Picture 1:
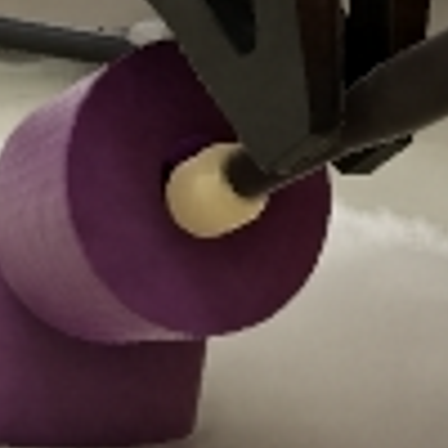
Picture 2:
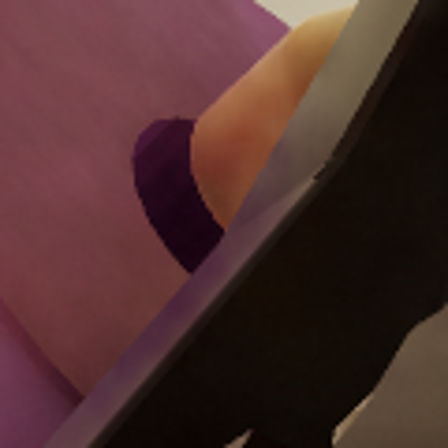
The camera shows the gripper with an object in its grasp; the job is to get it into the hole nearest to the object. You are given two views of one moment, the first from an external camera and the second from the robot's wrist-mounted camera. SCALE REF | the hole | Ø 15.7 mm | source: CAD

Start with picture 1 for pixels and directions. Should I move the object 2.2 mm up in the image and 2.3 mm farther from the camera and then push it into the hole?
No. Swing the object's tail end 5.4° down in the image and 3.6° closer to the camera, pivoting on its leading end. Then make that move, and push it straight in.
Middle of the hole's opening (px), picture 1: [205, 183]
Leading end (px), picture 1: [198, 200]
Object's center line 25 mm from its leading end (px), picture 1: [278, 159]
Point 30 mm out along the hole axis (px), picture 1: [299, 154]
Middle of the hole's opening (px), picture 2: [234, 220]
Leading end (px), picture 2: [259, 198]
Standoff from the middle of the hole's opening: 0.5 mm
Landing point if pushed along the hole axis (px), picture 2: [254, 203]
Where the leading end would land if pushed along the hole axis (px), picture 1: [197, 200]
